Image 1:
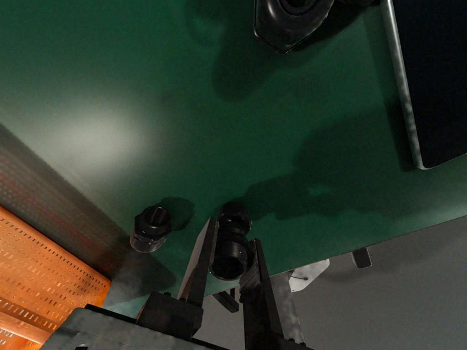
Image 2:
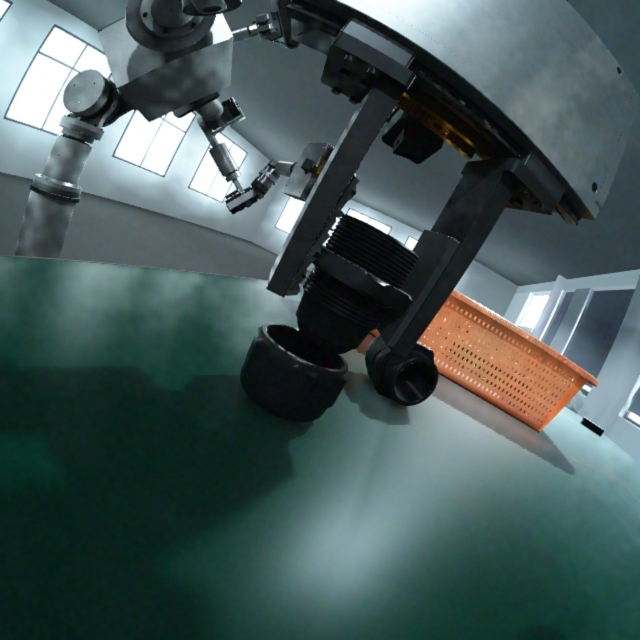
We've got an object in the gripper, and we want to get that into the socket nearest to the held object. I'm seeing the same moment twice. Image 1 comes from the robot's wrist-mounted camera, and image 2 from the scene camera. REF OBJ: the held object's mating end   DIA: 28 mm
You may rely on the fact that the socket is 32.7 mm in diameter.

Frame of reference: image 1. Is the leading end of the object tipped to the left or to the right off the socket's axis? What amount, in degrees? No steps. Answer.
0°
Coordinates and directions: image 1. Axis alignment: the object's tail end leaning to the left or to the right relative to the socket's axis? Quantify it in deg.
0°
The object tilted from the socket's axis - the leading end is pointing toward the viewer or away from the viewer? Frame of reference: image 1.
Away
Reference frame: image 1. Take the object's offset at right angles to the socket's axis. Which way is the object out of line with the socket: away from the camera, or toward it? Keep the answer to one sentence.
It is out of line toward the camera.
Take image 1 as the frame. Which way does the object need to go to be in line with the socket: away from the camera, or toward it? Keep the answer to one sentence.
It needs to go away from the camera.
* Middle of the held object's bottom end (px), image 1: [230, 228]
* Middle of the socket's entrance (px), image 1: [233, 227]
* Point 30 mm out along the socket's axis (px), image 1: [232, 251]
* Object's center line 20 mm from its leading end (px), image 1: [229, 243]
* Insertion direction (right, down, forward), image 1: [0.03, -0.46, 0.89]
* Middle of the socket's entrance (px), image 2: [305, 345]
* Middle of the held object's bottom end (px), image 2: [321, 339]
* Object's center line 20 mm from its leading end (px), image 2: [347, 294]
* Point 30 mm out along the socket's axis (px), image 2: [340, 276]
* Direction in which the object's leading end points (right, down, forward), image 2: [-0.48, 0.85, 0.23]
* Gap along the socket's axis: 5.3 mm
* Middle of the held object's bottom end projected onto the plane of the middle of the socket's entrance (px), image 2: [315, 350]
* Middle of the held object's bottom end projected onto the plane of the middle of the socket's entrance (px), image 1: [230, 225]
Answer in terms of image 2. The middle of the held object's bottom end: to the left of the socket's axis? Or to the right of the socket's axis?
Right
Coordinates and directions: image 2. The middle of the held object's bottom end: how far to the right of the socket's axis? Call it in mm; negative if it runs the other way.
+4.3
